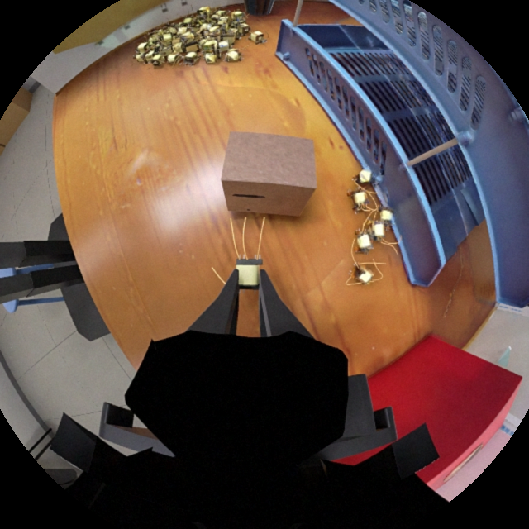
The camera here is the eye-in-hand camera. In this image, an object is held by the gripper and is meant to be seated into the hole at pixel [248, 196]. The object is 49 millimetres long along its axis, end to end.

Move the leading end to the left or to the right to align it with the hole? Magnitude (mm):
0 mm

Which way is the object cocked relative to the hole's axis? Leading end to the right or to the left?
Left

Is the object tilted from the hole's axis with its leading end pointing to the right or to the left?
Left

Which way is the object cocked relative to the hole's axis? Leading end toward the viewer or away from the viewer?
Toward

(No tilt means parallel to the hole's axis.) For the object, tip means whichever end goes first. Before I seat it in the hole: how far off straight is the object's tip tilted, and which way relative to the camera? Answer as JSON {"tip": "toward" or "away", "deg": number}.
{"tip": "toward", "deg": 9.0}

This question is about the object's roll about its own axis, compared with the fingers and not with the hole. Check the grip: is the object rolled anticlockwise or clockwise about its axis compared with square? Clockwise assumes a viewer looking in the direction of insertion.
Anticlockwise

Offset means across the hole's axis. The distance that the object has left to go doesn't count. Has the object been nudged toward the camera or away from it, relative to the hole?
Toward it

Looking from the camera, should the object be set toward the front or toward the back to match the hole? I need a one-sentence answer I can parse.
It should be set toward the back.

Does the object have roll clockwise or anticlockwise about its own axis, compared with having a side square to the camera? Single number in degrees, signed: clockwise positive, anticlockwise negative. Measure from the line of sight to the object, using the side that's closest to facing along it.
-11.9
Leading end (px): [247, 217]
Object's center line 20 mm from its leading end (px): [246, 248]
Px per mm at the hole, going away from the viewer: 0.6
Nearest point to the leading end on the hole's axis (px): [246, 222]
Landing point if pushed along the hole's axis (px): [249, 189]
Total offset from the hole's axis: 10 mm
